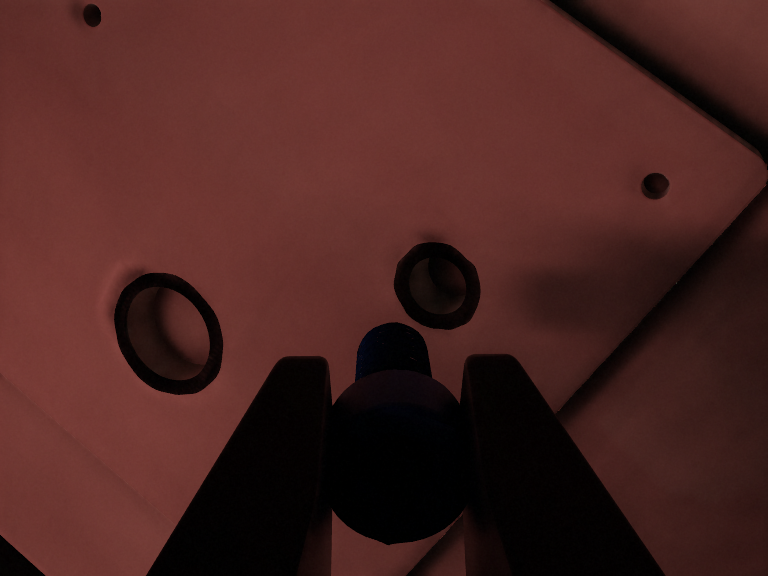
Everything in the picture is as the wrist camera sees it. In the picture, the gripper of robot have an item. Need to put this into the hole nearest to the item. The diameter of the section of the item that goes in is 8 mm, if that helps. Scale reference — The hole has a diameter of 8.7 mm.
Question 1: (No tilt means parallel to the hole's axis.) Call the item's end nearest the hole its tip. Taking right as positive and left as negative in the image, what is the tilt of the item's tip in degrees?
-21°
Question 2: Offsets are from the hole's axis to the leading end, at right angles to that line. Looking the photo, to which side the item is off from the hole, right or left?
Right
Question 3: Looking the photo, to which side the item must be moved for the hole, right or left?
Left
